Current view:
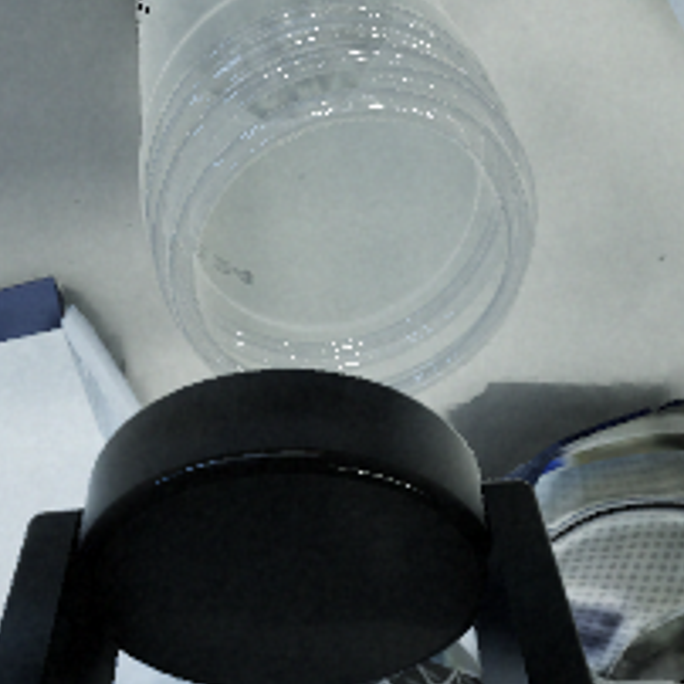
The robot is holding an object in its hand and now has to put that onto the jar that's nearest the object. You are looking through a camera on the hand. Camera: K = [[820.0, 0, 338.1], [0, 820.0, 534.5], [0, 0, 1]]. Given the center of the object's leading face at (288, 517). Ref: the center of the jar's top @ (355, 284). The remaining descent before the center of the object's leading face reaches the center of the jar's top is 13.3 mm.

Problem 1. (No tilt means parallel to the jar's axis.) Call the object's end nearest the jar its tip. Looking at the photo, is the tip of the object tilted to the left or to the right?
To the right.
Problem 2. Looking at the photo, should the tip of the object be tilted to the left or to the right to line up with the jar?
To the left.
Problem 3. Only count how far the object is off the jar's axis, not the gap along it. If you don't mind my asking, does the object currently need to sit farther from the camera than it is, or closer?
closer
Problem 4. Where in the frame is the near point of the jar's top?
(327, 95)
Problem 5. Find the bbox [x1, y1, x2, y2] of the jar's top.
[168, 92, 536, 418]
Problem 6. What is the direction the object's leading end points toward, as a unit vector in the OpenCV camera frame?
[-0.05, -0.79, 0.62]
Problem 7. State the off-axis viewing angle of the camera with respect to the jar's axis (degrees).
36
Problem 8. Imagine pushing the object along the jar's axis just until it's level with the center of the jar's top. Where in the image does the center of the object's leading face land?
(275, 443)
